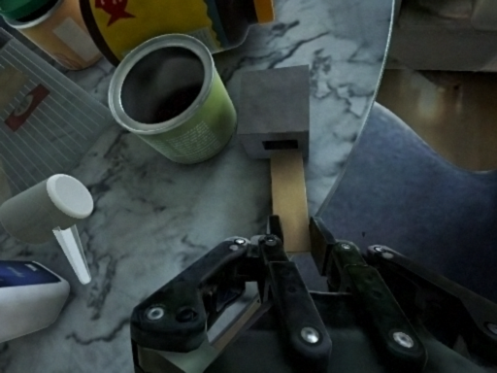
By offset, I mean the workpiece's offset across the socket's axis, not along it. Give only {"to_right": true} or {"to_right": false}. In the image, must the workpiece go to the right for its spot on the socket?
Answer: {"to_right": false}
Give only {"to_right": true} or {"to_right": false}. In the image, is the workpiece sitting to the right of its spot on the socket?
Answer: {"to_right": true}
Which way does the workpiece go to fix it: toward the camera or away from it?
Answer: Toward the camera, 14.4 mm.
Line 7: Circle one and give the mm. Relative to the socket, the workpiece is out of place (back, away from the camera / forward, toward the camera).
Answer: Back, away from the camera, 14.4 mm
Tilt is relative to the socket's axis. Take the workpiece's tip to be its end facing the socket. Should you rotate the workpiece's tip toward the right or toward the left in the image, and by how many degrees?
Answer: Toward the right, 5°
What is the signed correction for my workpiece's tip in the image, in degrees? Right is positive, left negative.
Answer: 5°
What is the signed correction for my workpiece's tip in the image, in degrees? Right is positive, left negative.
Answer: 5°
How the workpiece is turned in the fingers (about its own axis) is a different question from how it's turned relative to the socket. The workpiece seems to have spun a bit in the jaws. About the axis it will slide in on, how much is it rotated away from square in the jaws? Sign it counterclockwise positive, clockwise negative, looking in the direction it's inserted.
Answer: 11°
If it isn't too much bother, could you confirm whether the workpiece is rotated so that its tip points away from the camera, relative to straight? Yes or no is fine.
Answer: Yes
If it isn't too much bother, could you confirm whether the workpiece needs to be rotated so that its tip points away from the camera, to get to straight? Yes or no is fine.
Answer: No
